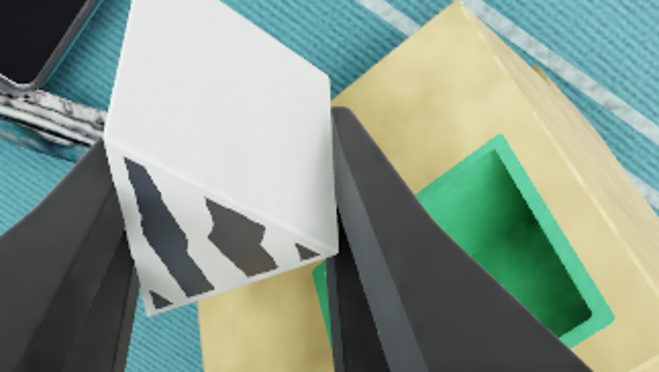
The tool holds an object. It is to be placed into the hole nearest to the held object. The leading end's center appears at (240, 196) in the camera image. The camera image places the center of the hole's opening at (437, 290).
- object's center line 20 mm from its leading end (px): (148, 149)
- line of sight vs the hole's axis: 35°
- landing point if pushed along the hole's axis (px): (352, 253)
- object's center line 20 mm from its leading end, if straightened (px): (148, 149)
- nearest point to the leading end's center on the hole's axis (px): (320, 230)

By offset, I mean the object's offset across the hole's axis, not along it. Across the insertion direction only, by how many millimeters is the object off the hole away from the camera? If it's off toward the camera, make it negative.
+20 mm

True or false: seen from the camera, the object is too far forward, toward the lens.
False

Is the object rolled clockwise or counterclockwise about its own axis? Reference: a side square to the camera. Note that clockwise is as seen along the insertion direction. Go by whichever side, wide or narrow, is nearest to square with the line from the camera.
counterclockwise

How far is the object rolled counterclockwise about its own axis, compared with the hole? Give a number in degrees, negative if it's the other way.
-16

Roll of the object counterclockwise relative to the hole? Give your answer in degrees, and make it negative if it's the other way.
-16

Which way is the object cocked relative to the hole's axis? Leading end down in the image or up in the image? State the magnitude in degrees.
0°

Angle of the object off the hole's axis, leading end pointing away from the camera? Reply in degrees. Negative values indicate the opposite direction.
0
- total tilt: 0°
